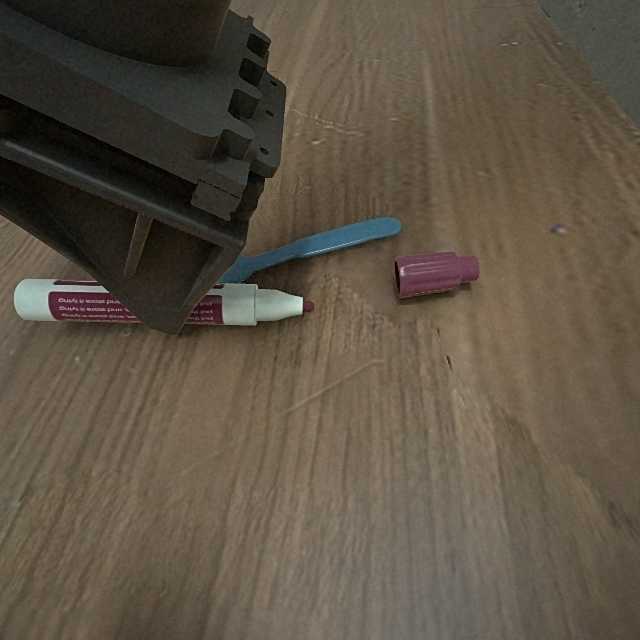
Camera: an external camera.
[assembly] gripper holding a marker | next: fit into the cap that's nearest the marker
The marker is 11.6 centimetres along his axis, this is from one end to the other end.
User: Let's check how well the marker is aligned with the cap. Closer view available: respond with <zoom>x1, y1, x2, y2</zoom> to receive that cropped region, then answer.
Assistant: <zoom>210, 170, 440, 400</zoom>
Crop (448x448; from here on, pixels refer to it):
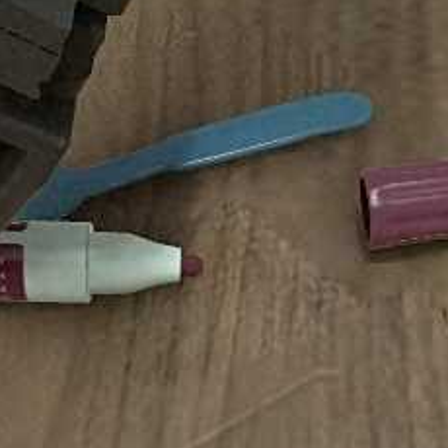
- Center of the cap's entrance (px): (365, 209)
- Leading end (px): (202, 265)
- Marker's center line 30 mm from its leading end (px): (62, 262)
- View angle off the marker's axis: 87°
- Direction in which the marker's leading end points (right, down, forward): [1.00, 0.02, 0.07]
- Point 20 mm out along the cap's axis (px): (270, 221)
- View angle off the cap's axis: 84°
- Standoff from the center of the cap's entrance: 35.7 mm
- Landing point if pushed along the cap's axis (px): (368, 244)
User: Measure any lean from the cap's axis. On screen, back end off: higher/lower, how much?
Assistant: Higher, 8°
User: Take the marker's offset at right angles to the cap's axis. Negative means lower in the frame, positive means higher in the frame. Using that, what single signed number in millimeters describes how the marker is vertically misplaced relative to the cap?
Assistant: -7.4 mm
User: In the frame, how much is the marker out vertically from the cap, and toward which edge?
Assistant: 7.4 mm, toward the bottom edge
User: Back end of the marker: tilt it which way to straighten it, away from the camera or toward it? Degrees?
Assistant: Away from the camera, 9°
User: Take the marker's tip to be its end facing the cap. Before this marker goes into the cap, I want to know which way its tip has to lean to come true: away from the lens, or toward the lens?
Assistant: Toward the lens
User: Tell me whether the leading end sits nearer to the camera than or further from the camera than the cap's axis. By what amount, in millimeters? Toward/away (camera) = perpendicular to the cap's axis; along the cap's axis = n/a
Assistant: Hard to tell from this view: somewhere between 5.0 mm nearer and 11.0 mm further. A closer look or another angle would help.
